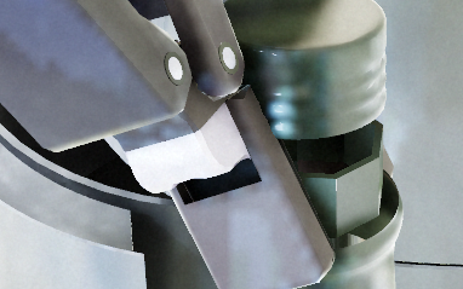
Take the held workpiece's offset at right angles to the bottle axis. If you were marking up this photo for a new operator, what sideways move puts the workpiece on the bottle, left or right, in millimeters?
Right, 2.7 mm
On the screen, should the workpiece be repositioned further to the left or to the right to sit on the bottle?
It should be repositioned further to the right.
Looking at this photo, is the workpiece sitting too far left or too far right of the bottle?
It's sitting too far left.
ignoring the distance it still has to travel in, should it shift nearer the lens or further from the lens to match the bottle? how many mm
nearer the lens, 3.9 mm
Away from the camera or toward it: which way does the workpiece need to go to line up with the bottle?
toward
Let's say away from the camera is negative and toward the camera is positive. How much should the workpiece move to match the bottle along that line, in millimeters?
+3.9 mm
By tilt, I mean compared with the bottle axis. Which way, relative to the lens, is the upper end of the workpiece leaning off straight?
Away from the lens
